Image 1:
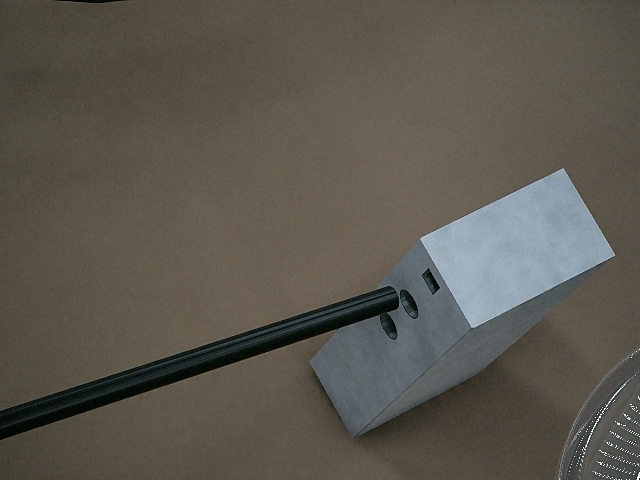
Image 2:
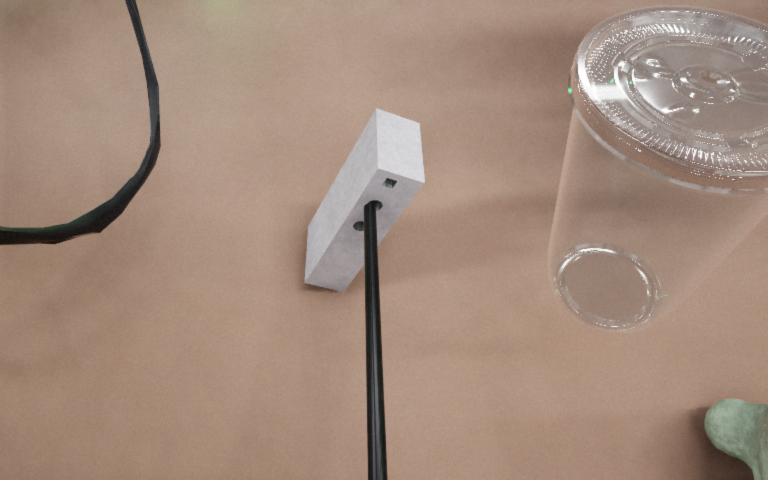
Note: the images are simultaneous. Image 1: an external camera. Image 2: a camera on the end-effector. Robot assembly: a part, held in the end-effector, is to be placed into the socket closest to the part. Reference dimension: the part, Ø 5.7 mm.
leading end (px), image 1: x=391, y=298
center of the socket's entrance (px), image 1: x=409, y=304
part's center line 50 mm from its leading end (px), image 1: x=213, y=356
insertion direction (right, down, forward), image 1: [0.83, -0.40, 0.39]
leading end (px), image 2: x=369, y=208
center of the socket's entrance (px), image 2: x=374, y=205
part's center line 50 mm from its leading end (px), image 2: x=371, y=280
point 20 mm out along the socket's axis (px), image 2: x=375, y=238
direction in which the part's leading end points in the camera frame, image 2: [-0.04, -0.62, 0.78]
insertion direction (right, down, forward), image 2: [-0.03, -0.78, 0.62]
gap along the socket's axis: 3.5 mm
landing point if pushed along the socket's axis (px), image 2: x=369, y=202
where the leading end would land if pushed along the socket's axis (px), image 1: x=403, y=291
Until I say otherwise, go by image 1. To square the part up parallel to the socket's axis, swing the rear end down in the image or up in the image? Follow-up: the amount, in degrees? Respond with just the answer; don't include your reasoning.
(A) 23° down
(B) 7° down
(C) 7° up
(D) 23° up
B
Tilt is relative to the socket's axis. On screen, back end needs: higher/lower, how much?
Lower, 7°
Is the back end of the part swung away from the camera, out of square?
No
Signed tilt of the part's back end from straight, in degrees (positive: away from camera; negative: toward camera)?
-11°
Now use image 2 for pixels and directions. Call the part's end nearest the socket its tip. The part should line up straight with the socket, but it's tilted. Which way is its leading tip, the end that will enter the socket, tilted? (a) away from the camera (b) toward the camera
a
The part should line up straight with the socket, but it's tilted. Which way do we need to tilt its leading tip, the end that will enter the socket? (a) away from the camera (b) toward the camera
b
